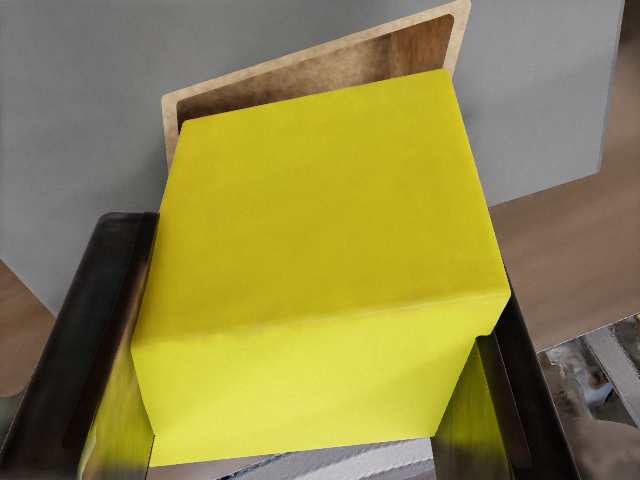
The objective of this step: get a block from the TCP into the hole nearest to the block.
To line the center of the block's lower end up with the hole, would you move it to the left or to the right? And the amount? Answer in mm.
Right, 2 mm

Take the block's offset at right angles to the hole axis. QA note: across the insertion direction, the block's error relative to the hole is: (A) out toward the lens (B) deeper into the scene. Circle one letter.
A

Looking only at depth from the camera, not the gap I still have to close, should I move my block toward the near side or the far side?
Toward the far side.

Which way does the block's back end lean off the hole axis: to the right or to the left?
Left

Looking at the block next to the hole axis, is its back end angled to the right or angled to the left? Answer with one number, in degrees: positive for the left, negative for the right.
12
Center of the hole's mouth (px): (306, 150)
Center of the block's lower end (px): (302, 170)
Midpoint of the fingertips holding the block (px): (300, 267)
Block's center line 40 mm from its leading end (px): (295, 395)
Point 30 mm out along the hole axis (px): (349, 283)
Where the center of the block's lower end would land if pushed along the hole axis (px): (294, 144)
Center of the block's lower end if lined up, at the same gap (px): (315, 175)
